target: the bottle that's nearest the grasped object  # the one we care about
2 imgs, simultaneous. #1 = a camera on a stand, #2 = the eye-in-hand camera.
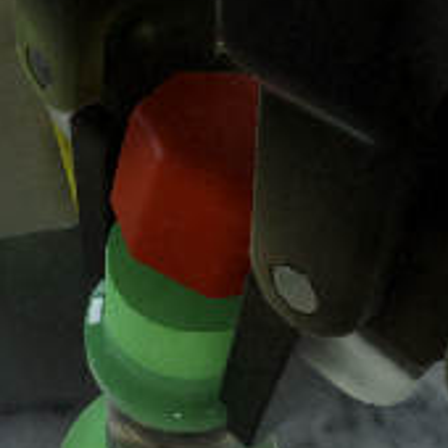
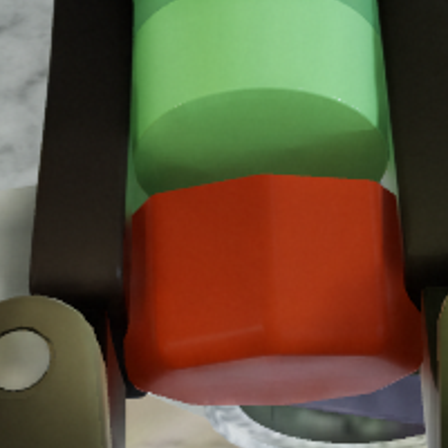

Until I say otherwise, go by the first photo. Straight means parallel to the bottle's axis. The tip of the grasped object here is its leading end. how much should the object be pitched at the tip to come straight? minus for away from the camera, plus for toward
-12.5°

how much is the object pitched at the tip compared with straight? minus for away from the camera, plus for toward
+12.5°

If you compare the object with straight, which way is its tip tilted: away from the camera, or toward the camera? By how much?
Toward the camera, 12.5 degrees

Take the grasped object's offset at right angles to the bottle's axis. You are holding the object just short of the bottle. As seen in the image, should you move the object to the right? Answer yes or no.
No

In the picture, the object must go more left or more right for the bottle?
More left

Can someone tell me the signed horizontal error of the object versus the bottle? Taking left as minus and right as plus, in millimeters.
+1.3 mm

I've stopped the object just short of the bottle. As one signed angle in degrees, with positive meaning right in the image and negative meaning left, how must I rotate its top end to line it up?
-9.8°

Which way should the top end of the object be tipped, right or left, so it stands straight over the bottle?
It should be tipped left.

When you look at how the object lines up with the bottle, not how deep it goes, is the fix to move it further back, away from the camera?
No
